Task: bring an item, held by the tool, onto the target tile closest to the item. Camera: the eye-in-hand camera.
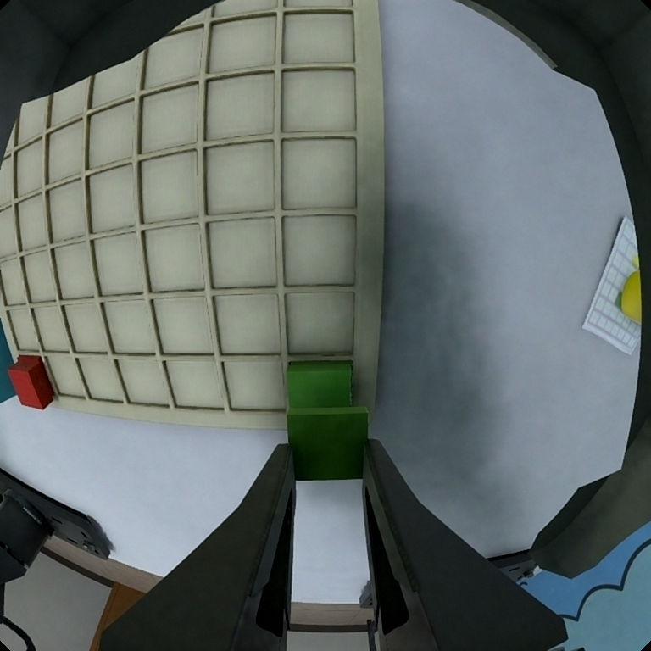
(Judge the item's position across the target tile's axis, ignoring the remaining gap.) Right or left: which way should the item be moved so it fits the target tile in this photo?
left

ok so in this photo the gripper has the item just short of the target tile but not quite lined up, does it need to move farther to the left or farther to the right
farther to the left

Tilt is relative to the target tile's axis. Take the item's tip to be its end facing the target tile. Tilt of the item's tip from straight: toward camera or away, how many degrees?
Away, 14°

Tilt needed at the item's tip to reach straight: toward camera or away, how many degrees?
Toward, 14°

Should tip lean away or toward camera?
toward
